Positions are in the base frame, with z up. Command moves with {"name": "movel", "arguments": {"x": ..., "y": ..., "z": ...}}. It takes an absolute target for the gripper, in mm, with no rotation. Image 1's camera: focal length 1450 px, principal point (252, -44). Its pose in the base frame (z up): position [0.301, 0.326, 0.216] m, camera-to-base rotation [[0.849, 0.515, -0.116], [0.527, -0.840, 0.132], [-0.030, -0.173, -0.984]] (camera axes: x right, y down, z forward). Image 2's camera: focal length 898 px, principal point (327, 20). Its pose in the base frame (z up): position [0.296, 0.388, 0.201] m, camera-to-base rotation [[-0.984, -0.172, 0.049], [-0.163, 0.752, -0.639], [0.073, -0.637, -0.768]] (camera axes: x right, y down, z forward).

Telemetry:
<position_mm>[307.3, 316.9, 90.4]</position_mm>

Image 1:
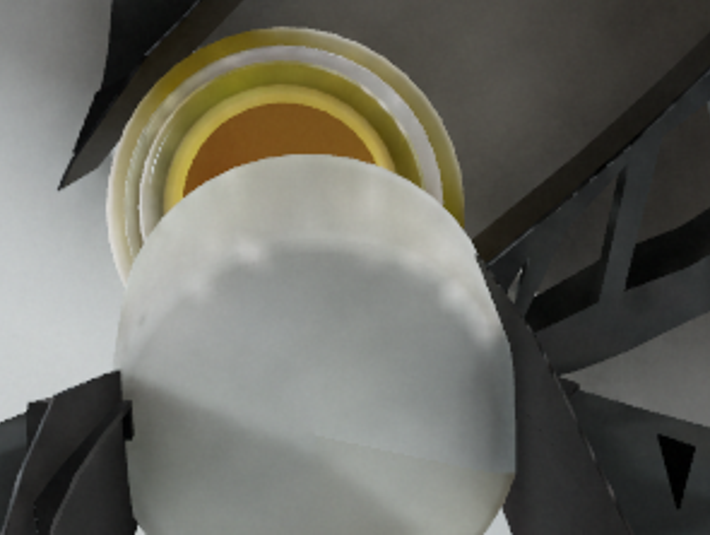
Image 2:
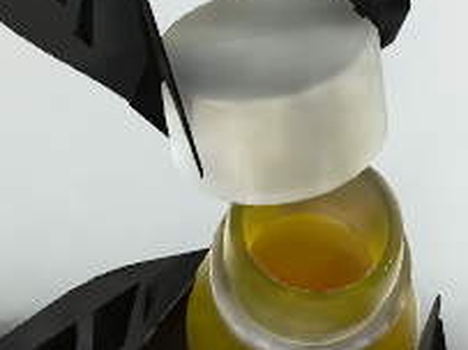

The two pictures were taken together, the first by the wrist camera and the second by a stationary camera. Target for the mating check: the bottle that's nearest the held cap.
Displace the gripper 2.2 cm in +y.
{"name": "movel", "arguments": {"x": 307.3, "y": 338.9, "z": 90.4}}

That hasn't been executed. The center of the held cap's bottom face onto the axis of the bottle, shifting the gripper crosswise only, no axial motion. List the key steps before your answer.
Now at [307.3, 316.9, 90.4]
Move by [-6.4, 7.6, 0.0]
x: 307.3 - 6.4 = 300.9
y: 316.9 + 7.6 = 324.5
z: 90.4 + 0.0 = 90.4
Answer: {"name": "movel", "arguments": {"x": 300.9, "y": 324.5, "z": 90.4}}
